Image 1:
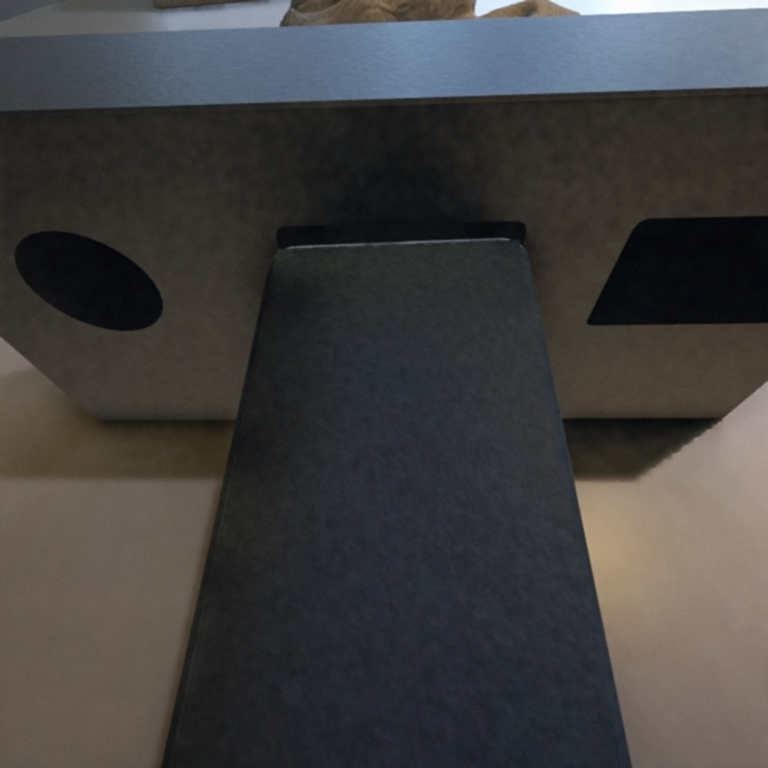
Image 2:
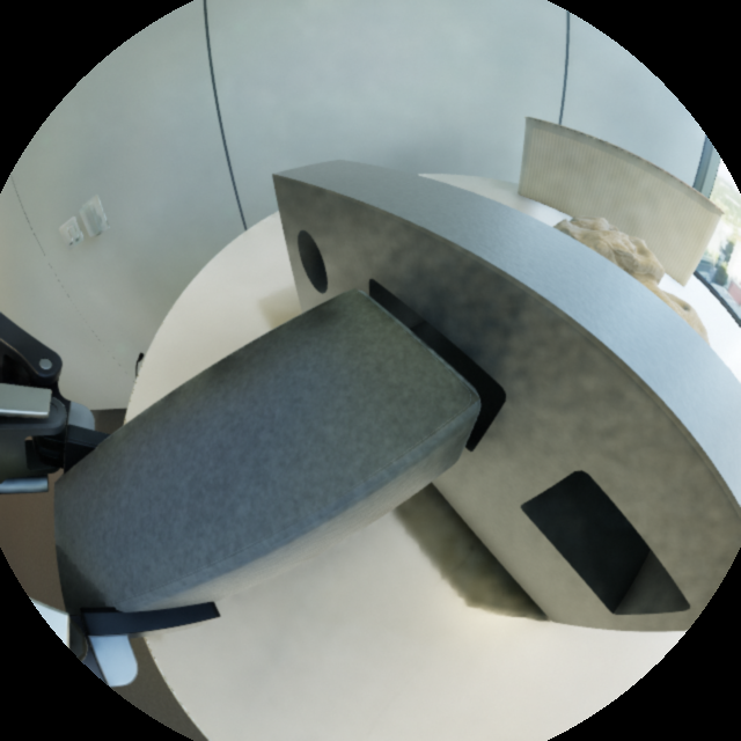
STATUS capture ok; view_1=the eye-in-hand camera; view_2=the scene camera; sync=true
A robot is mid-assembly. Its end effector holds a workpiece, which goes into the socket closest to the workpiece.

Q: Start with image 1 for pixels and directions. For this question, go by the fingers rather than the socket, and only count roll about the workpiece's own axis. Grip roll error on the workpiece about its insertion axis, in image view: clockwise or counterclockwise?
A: counterclockwise
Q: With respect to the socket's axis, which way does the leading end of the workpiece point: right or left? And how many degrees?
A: 1 degree right
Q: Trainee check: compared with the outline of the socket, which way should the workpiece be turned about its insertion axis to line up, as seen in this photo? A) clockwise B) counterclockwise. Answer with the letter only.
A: A
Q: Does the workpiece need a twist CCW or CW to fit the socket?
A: It needs a 2° twist CW.
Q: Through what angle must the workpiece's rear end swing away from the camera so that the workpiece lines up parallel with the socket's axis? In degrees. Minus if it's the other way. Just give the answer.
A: -5
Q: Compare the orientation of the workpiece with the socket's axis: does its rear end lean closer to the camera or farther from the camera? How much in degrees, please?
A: 5 degrees farther
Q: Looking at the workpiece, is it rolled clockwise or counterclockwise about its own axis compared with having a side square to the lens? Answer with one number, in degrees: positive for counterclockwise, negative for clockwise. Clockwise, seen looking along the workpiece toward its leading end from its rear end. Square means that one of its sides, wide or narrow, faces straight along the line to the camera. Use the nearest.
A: 2
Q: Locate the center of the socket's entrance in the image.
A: [400, 282]
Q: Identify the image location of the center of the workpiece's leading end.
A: [400, 288]
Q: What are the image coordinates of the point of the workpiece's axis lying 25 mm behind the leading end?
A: [399, 386]
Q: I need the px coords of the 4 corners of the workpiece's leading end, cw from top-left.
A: [281, 241], [518, 233], [494, 326], [312, 330]
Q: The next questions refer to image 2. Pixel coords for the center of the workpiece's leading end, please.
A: [415, 367]
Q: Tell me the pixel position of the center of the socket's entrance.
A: [421, 363]
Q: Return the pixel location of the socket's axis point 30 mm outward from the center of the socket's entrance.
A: [324, 418]
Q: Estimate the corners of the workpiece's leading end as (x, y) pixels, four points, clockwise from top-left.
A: [363, 285], [488, 394], [464, 449], [374, 352]
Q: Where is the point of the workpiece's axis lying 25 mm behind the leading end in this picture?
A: [335, 416]
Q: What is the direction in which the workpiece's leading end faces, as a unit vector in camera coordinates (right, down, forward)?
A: [0.83, -0.50, 0.25]
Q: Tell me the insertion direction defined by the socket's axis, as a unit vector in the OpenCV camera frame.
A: [0.83, -0.45, 0.33]
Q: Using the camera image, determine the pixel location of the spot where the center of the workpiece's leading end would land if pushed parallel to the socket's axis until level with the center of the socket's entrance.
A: [421, 363]
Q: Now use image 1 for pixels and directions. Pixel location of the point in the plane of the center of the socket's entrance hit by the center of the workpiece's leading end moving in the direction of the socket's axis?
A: [400, 282]
